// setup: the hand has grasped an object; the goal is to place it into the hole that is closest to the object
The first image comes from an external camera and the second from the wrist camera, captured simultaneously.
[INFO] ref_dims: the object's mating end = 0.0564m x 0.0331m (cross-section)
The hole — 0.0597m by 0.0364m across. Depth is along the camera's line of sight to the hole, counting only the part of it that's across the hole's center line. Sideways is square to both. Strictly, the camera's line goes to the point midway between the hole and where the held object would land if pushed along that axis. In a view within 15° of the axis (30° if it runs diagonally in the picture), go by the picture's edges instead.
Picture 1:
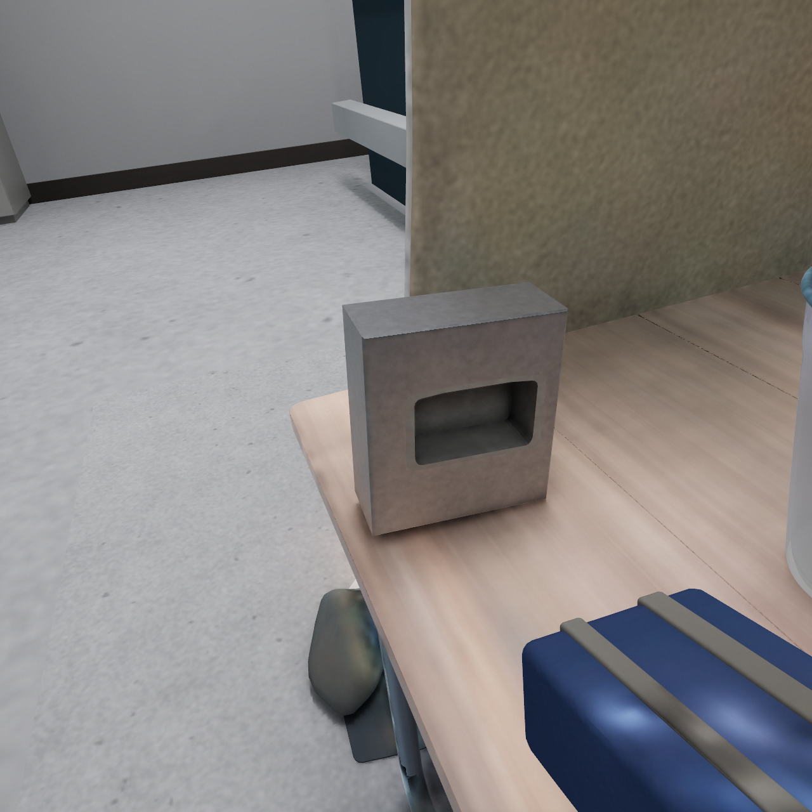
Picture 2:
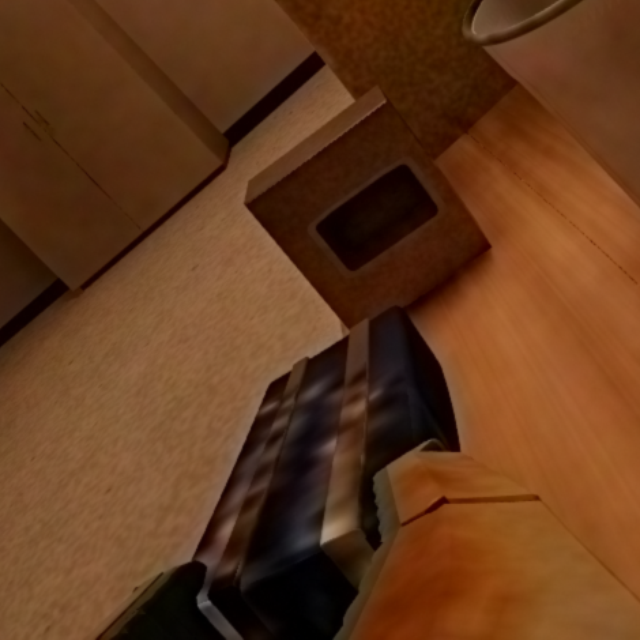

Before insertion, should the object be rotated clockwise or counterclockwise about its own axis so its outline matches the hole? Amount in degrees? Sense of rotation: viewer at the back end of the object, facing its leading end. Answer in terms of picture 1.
Counterclockwise, 1°
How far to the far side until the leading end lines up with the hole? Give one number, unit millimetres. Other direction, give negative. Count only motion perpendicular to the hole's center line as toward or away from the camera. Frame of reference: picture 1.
18.4
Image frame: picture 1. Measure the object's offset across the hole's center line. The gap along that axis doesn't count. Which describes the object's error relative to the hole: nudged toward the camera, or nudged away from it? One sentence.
It's nudged toward the camera.
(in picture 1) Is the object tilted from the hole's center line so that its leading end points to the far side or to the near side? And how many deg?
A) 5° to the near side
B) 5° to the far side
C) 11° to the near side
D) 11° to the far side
D
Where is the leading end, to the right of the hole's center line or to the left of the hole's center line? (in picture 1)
Left
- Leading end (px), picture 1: x=611, y=659
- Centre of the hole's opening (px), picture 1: x=476, y=422
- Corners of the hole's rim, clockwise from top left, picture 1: x=414, y=397, x=538, y=377, x=532, y=444, x=415, y=466
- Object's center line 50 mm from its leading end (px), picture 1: x=775, y=803
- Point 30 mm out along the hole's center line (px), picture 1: x=503, y=457
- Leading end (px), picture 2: x=354, y=376
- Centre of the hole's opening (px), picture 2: x=377, y=218
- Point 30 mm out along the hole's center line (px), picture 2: x=383, y=242
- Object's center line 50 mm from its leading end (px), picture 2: x=349, y=433
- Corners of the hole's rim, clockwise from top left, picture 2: x=312, y=225, x=403, y=160, x=441, y=211, x=351, y=273
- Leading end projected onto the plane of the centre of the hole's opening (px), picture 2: x=337, y=226
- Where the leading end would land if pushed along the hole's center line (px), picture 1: x=437, y=410
